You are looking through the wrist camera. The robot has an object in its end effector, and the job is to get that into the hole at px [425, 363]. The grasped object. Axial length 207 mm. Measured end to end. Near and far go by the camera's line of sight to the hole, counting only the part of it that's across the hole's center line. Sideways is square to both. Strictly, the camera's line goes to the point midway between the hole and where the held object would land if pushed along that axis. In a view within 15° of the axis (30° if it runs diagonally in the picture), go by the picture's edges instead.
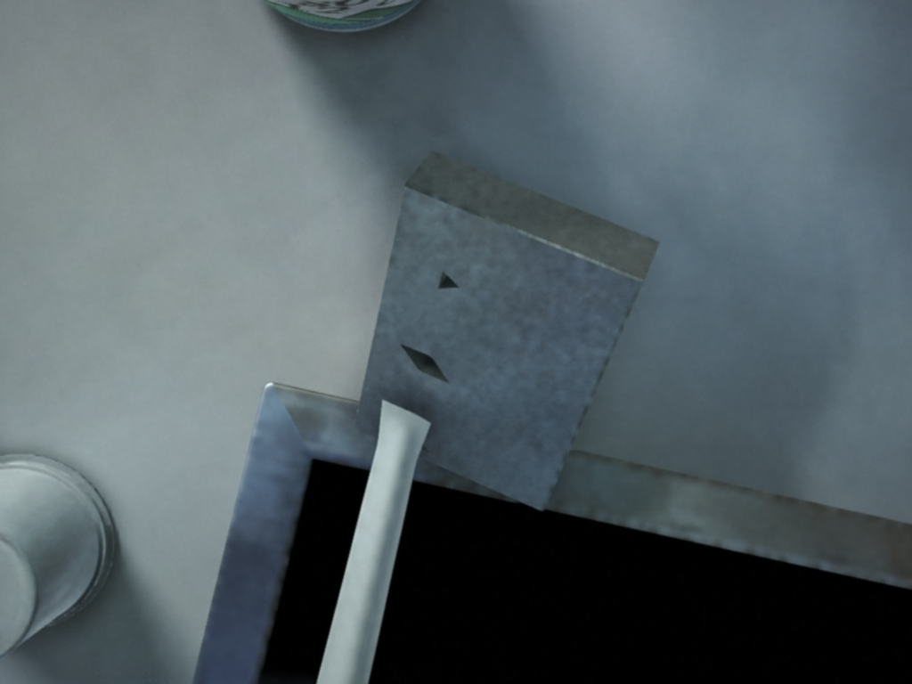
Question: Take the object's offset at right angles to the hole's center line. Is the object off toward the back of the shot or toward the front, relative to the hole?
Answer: Toward the back

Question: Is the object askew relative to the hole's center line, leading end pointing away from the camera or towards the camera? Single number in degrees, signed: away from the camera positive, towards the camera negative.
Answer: -1

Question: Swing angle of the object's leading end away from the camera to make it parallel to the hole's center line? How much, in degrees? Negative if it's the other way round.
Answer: 1

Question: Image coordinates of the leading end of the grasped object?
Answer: (407, 411)

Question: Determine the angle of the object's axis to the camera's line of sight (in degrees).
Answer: 51 degrees

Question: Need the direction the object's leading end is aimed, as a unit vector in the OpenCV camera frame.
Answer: [0.14, -0.71, 0.69]

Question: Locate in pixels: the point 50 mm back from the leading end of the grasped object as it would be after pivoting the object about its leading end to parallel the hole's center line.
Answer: (309, 572)

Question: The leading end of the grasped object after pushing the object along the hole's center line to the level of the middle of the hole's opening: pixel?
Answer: (418, 392)
